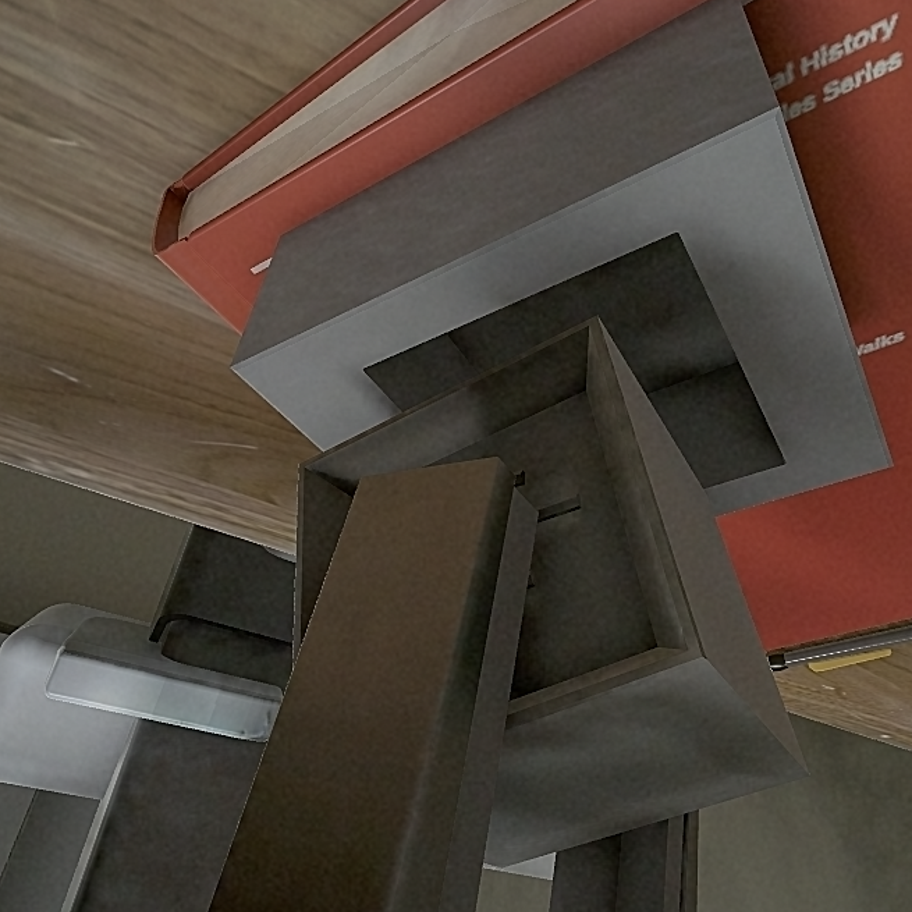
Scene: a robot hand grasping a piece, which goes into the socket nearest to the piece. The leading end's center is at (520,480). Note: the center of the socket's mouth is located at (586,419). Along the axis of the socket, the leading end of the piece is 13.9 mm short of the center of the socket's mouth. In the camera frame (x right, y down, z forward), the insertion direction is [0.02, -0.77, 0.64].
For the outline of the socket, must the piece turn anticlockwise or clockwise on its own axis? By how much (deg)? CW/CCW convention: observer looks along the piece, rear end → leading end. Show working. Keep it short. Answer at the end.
Across its leading end, its midline runs from (394,537) to (660,418)
Matched to the socket, that would run from (396,539) to (658,415)
So it's rolled about 1° clockwise
Answer: Anticlockwise, 1 degree
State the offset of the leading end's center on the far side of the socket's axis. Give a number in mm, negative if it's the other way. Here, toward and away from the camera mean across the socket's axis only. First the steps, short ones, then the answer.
Leading end at (520,480), socket at (586,419)
Gap along the axis ≈ 13.9 mm
Pushed straight in, it lands at (522,424)
Its miss has a component of 5.3 px further from the camera
Scale that way ≈ 3.69 px/mm
Offset = 5.3 / 3.69 = 1.4 mm
Answer: 1.4
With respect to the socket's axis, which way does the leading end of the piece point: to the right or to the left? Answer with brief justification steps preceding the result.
Leading end at (520,480)
50 mm back along its center line: (573,759)
If it were straight, that would be at (509,760)
The difference has a component of 63.6 px to the right
At about 7.22 px/mm, that's 63.6 / 7.22 = 8.8 mm
Its rear end leans asin(8.8 / 50) = 10° that way, so its leading end points to the left
Answer: Left
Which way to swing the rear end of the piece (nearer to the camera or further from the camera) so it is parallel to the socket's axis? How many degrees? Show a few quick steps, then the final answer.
If it were straight, the piece would be seen about 50° from end-on
It's seen about 52° from end-on
Its rear end leans 52 - 50 = 2° further from the camera, so its leading end points nearer to the camera
Answer: Nearer, 2 degrees
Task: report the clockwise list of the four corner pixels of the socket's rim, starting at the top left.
(361,369), (677,231), (786,463), (525,542)
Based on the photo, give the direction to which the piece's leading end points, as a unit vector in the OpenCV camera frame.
[-0.15, -0.77, 0.62]
